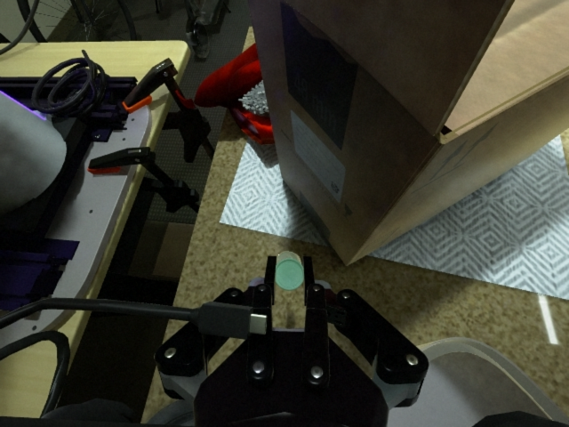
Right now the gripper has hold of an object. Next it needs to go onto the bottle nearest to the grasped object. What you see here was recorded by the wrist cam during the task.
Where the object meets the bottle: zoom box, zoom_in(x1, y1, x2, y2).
zoom_in(250, 230, 350, 330)
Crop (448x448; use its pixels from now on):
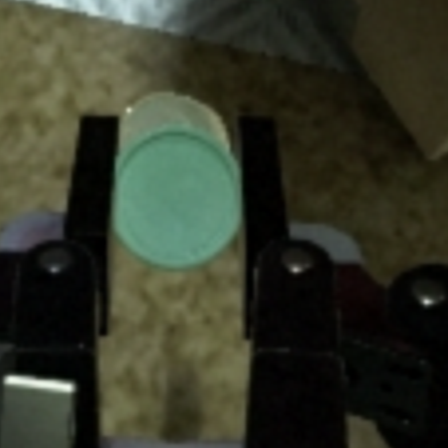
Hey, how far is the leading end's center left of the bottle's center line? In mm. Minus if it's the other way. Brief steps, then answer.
Leading end at [174, 205], bottle at [155, 148]
Gap along the axis ≈ 18.1 mm
Pushed straight on, it lands at [180, 215]
Its miss has a component of 24.1 px right
Scale that way ≈ 4.64 px/mm
Offset = 24.1 / 4.64 = 5.2 mm
So: -5.2
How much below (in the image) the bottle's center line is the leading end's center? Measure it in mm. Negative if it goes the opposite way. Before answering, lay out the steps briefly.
Leading end at [174, 205], bottle at [155, 148]
Gap along the axis ≈ 18.1 mm
Pushed straight on, it lands at [180, 215]
Its miss has a component of 66.9 px down in the image
Scale that way ≈ 4.79 px/mm
Offset = 66.9 / 4.79 = 14.0 mm
So: 14.0
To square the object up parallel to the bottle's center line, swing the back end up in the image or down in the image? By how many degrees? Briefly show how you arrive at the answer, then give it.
Leading end at [174, 205]
20 mm back along its center line: [175, 194]
If it were straight, that would be at [167, 192]
The difference has a component of 2.5 px down in the image
At about 5.82 px/mm, that's 2.5 / 5.82 = 0.4 mm
Its back end leans asin(0.4 / 20) = 1° that way, so its leading end points up in the image
So: up, 1 degree
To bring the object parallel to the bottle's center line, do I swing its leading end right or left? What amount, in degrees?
right, 4 degrees
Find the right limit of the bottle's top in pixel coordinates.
[199, 147]
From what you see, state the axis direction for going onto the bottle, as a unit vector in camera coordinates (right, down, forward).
[0.08, 0.37, 0.93]
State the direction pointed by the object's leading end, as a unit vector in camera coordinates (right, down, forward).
[0.01, 0.35, 0.94]
